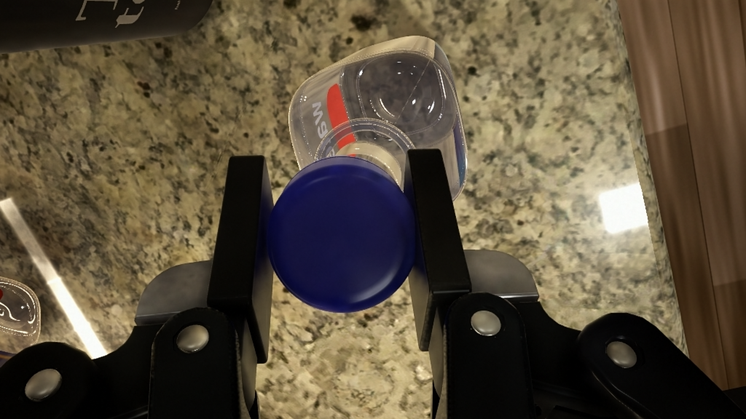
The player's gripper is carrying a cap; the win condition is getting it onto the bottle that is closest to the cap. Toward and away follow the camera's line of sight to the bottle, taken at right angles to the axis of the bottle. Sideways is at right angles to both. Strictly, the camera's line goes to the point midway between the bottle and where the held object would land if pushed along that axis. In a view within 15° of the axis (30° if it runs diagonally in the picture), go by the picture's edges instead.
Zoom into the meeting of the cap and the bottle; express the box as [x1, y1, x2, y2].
[270, 130, 480, 340]
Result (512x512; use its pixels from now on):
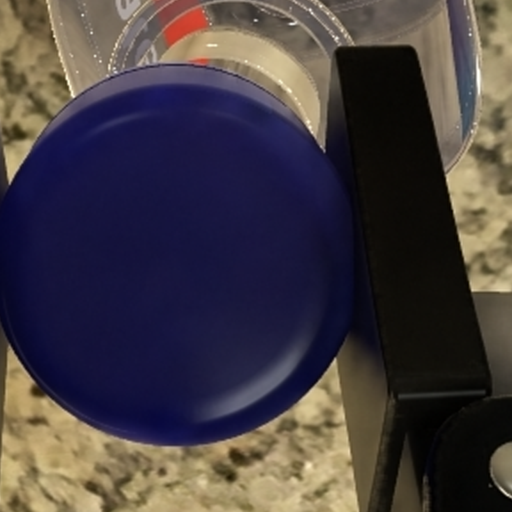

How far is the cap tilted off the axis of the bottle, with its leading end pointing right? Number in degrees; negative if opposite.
-5

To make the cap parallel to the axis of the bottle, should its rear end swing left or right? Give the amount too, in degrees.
Left, 5°

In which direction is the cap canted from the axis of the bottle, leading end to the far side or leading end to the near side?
Far side

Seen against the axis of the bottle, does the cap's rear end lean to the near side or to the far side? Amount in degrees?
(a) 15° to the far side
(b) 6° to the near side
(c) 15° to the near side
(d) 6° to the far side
c

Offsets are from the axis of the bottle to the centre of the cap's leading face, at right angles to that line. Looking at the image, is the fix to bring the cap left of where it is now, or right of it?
The fix is to bring it right.

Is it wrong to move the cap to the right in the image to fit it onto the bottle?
No

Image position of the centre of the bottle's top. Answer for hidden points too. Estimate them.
(213, 152)

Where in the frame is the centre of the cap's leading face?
(177, 220)

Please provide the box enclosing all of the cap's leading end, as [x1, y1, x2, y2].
[16, 61, 335, 373]

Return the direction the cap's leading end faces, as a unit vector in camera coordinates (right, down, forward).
[-0.06, -0.17, 0.98]

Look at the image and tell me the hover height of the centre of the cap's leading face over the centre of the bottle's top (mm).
20.8 mm

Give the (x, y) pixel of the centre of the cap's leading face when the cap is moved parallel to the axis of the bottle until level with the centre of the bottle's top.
(208, 149)
